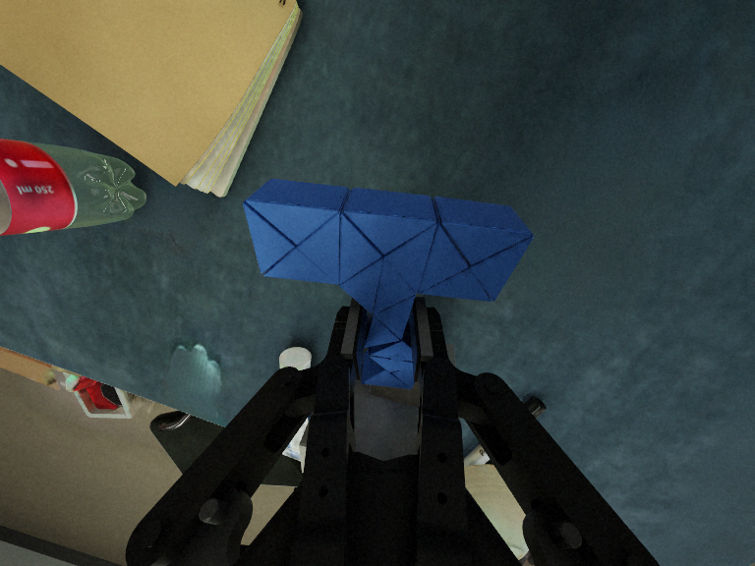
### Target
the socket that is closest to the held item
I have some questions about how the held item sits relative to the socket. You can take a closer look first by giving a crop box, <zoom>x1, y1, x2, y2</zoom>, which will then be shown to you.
<zoom>190, 150, 580, 540</zoom>
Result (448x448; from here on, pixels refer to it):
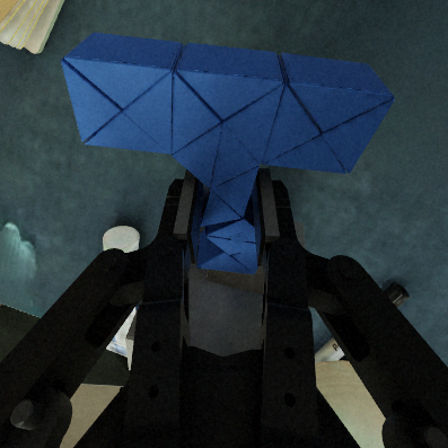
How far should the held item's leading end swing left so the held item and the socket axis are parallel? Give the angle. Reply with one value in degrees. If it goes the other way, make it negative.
1
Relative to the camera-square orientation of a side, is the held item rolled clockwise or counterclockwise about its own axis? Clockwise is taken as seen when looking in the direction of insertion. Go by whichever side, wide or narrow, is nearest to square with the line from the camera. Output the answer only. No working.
Counterclockwise
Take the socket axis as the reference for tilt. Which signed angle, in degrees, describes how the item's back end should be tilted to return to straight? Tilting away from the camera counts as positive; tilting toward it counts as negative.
+6°
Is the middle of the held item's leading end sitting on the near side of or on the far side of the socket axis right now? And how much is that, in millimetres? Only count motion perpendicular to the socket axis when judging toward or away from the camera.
Far side, 1.1 mm
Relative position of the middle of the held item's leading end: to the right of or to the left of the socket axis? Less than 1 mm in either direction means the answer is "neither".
Left
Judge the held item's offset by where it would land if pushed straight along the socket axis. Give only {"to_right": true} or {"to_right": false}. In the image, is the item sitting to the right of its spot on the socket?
{"to_right": false}
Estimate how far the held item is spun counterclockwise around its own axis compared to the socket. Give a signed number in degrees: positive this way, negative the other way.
8
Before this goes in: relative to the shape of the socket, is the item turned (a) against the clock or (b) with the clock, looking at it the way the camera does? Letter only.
a
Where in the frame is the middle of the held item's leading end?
(228,236)
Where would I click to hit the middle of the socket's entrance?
(245,251)
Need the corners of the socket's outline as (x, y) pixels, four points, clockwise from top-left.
(221,213), (277,227), (276,298), (205,280)
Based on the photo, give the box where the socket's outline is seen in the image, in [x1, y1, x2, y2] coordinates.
[205, 213, 277, 298]
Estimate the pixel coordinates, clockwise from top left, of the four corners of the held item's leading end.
(205,204), (252,209), (256,275), (198,270)
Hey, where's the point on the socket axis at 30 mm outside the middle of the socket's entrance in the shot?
(255,219)
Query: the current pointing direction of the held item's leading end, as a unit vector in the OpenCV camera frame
[-0.09, 0.75, 0.66]
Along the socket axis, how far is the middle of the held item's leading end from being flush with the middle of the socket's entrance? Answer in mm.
6.6 mm
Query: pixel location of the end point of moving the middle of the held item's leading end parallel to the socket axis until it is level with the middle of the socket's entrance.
(226,243)
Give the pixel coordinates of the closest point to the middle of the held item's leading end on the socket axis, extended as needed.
(247,244)
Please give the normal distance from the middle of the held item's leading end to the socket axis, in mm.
12.5 mm
